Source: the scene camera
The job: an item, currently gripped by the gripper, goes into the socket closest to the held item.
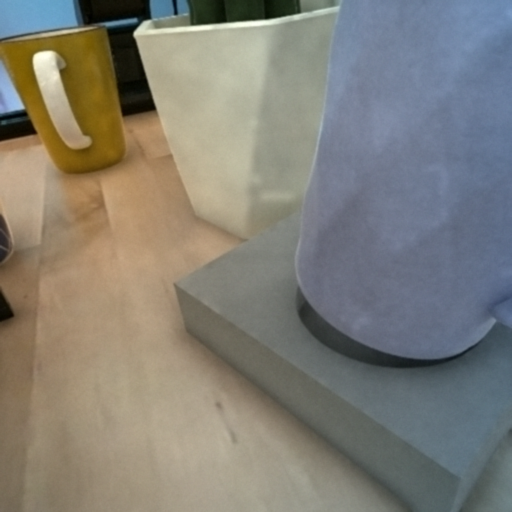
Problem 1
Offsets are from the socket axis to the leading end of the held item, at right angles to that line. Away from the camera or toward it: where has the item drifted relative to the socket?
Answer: Toward it
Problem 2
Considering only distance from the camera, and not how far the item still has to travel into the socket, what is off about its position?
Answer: It is too close to the camera
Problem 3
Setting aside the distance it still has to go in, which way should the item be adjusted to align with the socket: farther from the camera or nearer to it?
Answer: Farther
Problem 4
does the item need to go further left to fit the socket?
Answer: no
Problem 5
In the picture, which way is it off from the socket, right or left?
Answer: left
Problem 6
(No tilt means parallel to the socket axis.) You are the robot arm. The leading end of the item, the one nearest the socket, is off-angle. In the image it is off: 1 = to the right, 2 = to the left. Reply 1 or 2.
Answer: 2
